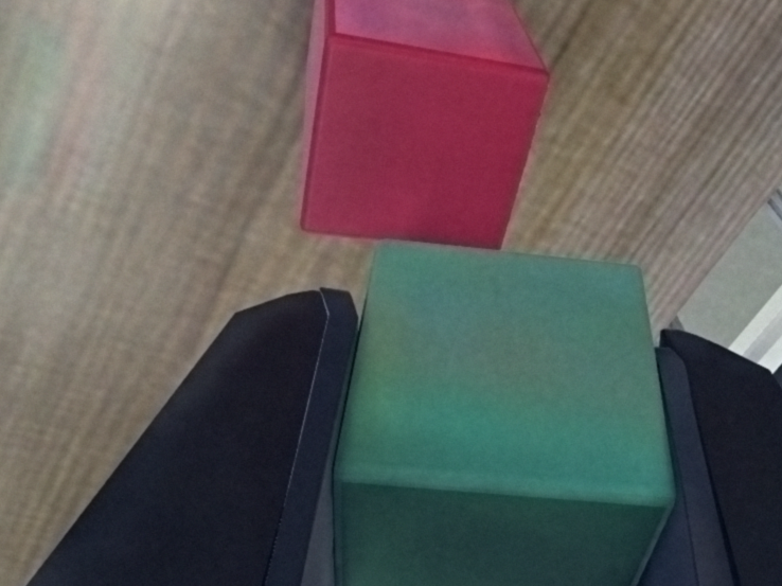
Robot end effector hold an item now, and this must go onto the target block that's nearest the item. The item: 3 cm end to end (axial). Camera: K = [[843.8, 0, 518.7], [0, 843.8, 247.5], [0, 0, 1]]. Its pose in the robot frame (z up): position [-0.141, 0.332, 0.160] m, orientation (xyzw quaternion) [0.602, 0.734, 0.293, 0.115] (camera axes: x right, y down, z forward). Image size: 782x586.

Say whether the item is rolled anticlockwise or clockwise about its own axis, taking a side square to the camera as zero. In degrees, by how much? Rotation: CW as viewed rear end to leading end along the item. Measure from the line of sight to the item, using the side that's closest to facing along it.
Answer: Clockwise, 5°
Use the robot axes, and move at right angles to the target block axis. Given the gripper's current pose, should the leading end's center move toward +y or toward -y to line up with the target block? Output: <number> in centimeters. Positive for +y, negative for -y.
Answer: -0.88
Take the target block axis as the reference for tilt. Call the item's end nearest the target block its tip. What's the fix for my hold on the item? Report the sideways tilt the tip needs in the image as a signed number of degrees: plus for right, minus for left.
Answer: -11°
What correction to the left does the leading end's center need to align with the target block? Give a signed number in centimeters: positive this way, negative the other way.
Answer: 0.42
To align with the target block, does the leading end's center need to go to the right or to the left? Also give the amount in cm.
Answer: Left, 0.42 cm
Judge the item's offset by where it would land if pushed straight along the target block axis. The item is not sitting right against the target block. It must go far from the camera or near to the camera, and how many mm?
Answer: Near to the camera, by 12.9 mm.
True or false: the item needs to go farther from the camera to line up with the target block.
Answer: False
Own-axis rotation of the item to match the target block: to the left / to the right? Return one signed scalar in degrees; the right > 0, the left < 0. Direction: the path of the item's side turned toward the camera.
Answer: 7
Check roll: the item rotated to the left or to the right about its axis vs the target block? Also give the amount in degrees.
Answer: Left, 7°
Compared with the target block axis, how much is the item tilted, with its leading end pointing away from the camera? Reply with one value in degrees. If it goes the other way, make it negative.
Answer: -5
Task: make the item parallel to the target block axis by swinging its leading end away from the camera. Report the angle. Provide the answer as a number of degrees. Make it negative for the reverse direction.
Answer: 5
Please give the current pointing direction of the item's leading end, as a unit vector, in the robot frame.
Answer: [-0.15, 0.15, -0.98]
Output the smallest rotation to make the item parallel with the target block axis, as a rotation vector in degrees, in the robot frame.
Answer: [-9, -9, 0]
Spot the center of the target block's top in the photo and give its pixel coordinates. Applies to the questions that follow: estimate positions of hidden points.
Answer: (422, 158)
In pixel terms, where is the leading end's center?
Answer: (496, 337)
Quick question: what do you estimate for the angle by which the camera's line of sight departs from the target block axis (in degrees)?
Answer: 29°
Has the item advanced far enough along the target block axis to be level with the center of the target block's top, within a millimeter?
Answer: No
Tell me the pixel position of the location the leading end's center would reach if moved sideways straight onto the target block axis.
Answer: (442, 260)
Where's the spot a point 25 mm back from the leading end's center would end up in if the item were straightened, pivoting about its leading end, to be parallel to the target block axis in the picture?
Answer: (538, 507)
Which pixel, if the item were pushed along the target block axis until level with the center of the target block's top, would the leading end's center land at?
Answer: (469, 230)
